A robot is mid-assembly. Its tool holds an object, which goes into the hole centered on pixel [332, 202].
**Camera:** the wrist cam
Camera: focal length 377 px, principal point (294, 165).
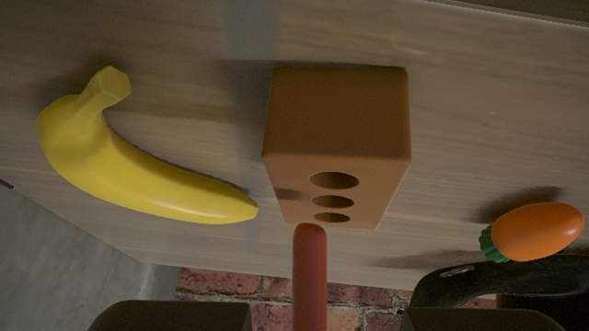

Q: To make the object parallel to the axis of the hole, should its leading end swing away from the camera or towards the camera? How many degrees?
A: towards, 2 deg
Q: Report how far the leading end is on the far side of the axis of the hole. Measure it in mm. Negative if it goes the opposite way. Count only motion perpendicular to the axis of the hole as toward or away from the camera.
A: -7
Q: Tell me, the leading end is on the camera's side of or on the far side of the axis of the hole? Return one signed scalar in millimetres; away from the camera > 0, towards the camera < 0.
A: -7
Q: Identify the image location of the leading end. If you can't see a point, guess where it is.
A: (309, 224)
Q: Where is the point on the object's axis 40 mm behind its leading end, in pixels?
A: (301, 320)
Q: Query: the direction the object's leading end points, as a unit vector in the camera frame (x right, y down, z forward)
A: [0.10, -0.90, 0.43]
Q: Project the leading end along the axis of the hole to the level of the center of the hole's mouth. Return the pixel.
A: (311, 195)
